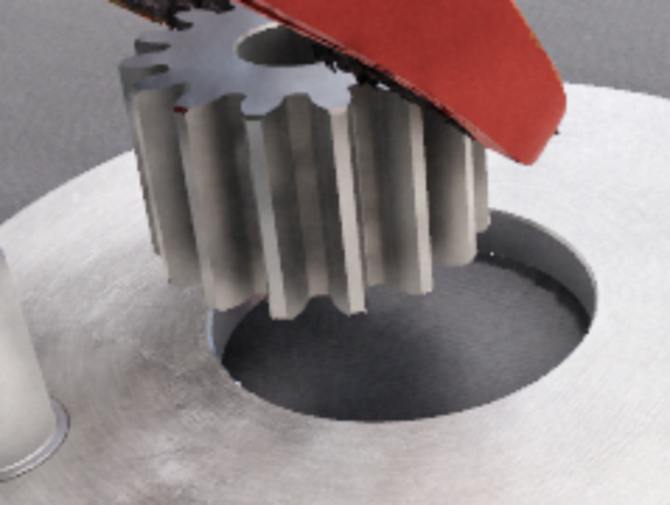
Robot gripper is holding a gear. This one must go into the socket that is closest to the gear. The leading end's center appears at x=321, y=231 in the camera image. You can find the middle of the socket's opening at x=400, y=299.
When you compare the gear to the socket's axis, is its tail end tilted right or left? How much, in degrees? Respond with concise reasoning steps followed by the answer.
Leading end at x=321, y=231
20 mm back along its center line: x=304, y=84
If it were straight, that would be at x=300, y=86
The difference has a component of 5.0 px right
At about 8.4 px/mm, that's 5.0 / 8.4 = 0.6 mm
Its tail end leans asin(0.6 / 20) = 2° that way, so its leading end points left
Final answer: Right, 2°
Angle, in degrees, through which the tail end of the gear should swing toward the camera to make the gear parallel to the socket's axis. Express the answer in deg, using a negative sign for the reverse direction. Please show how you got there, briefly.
Leading end at x=321, y=231
20 mm back along its center line: x=304, y=84
If it were straight, that would be at x=300, y=86
The difference has a component of 1.8 px away from the camera
At about 3.4 px/mm, that's 1.8 / 3.4 = 0.5 mm
Its tail end leans asin(0.5 / 20) = 1° that way, so its leading end points toward the camera
Final answer: 1
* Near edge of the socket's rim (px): x=421, y=418
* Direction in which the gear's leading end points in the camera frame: [0.08, 0.85, 0.52]
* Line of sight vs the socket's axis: 57°
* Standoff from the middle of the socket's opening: 11.4 mm
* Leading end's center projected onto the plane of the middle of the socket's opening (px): x=332, y=305
